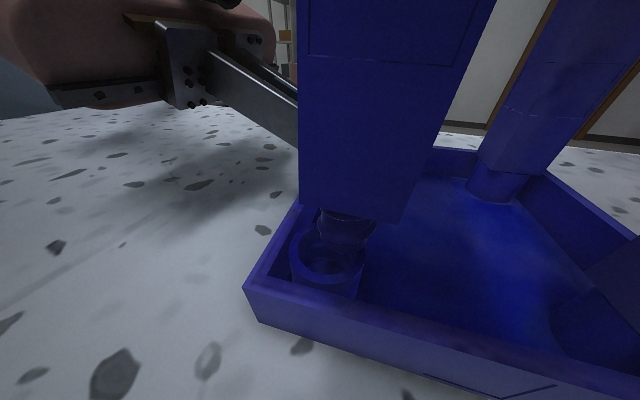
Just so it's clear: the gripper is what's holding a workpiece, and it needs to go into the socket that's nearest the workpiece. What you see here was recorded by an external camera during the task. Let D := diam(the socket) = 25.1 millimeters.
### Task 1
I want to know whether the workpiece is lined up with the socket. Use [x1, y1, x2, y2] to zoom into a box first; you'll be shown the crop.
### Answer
[160, 50, 480, 370]
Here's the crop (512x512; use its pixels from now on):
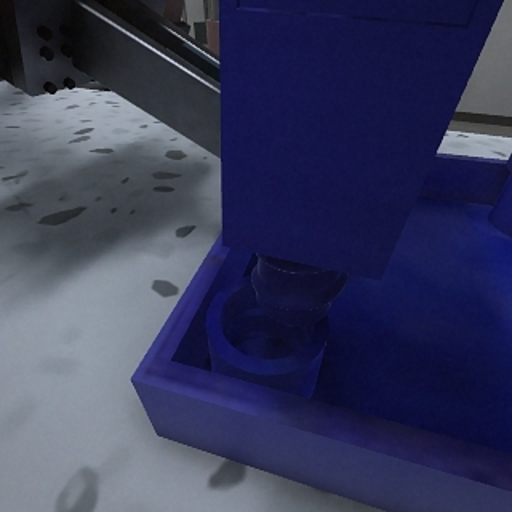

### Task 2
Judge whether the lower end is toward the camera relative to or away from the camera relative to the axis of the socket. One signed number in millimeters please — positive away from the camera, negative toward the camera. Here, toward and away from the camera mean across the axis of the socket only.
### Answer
5.9

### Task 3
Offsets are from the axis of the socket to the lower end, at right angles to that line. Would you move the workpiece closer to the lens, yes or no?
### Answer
Yes

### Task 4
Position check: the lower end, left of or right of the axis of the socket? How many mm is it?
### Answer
right, 6.5 mm

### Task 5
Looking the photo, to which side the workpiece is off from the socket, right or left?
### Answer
Right

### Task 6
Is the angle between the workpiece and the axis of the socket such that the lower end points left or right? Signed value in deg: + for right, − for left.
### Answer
-3

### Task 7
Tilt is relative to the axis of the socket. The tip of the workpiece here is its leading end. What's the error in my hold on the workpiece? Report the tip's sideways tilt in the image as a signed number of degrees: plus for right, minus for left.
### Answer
-3°
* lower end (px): (293, 296)
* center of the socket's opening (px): (267, 316)
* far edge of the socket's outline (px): (271, 282)
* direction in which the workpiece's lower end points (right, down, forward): [-0.06, 0.79, 0.62]
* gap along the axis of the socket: 2.4 mm
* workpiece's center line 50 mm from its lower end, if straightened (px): (316, 102)
